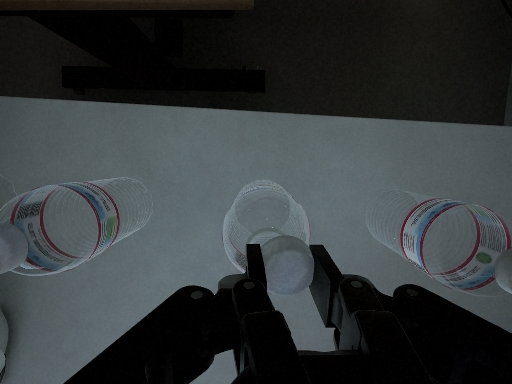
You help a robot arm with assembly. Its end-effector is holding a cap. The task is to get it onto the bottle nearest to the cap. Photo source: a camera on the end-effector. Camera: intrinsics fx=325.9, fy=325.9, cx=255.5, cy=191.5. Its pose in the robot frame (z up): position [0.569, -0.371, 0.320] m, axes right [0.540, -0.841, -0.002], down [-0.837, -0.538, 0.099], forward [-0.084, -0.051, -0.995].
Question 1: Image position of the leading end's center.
x=284, y=260
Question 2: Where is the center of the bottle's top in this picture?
x=269, y=256
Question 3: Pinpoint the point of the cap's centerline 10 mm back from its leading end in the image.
x=286, y=270
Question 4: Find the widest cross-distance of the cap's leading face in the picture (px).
56 px
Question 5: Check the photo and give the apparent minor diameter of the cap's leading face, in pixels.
49 px
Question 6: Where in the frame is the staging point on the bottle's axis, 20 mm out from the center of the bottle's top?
x=270, y=268
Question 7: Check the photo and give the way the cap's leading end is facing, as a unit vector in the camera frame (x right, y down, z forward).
[-0.05, -0.30, 0.95]
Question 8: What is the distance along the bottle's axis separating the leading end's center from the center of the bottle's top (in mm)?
14.6 mm
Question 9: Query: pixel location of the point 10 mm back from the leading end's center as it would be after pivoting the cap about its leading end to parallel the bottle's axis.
x=285, y=266
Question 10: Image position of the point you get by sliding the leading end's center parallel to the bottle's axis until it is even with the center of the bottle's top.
x=281, y=252
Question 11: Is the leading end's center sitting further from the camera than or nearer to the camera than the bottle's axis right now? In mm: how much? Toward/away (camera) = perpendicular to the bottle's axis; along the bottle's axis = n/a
nearer, 1.0 mm
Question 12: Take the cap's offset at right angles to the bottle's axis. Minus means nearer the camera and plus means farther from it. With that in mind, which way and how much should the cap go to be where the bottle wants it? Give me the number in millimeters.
+1.0 mm
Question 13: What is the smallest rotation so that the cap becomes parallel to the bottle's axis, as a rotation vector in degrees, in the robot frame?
[-9, 8, 0]
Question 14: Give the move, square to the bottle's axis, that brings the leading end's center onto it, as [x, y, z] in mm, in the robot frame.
[-5.8, 4.6, 0.0]
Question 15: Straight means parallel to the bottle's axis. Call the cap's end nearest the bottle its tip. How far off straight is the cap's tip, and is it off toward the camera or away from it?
12.4°, toward the camera
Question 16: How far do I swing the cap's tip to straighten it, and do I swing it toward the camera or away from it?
12.4°, away from the camera
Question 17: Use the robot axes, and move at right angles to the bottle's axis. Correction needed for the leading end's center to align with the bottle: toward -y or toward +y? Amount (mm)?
+y, 4.6 mm
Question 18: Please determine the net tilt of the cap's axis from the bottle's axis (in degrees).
12.4°
